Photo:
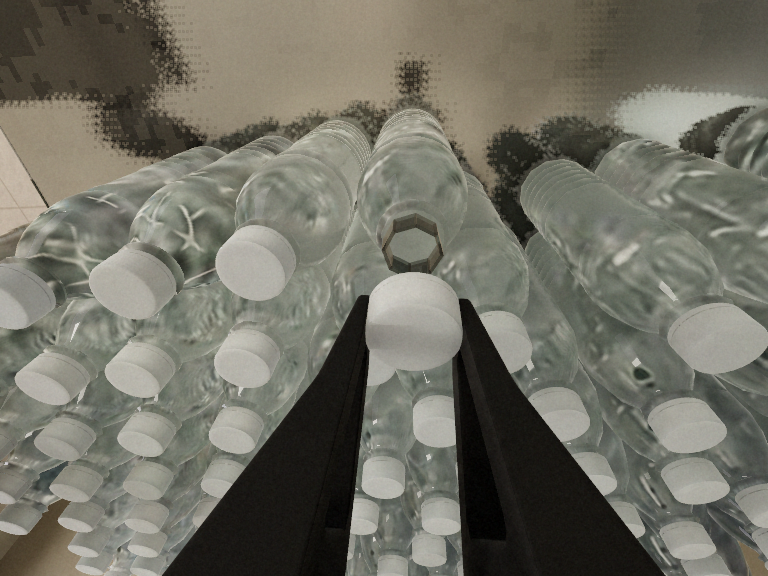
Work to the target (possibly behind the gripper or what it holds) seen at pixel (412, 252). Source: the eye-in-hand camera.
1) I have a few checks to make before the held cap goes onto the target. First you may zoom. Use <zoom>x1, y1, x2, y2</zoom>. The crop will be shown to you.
<zoom>330, 170, 540, 380</zoom>
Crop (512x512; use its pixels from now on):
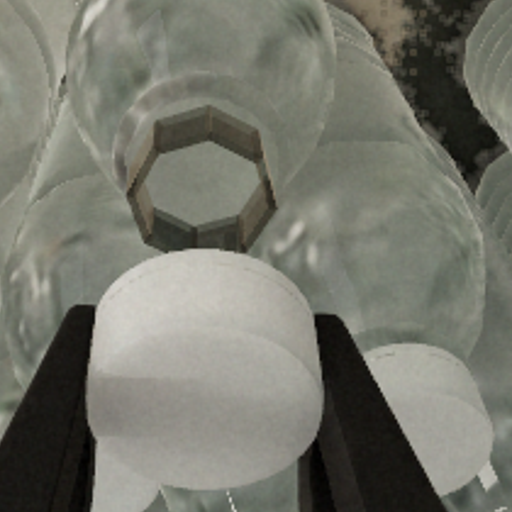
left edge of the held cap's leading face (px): [92, 336]
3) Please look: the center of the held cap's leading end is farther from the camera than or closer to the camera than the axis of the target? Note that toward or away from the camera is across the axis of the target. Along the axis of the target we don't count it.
farther
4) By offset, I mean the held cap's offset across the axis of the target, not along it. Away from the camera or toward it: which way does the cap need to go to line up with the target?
toward
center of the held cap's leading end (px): [202, 335]
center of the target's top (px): [201, 201]
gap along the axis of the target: 27 mm
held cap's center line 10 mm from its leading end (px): [202, 391]
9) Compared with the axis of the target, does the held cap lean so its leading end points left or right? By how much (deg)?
0°
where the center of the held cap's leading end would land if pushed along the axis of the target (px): [201, 231]
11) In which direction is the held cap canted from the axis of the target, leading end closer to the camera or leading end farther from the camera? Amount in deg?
5° closer
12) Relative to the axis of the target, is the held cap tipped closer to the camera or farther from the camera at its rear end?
farther
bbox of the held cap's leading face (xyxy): [92, 246, 313, 411]
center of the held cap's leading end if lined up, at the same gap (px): [203, 302]
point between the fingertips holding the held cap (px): [201, 332]
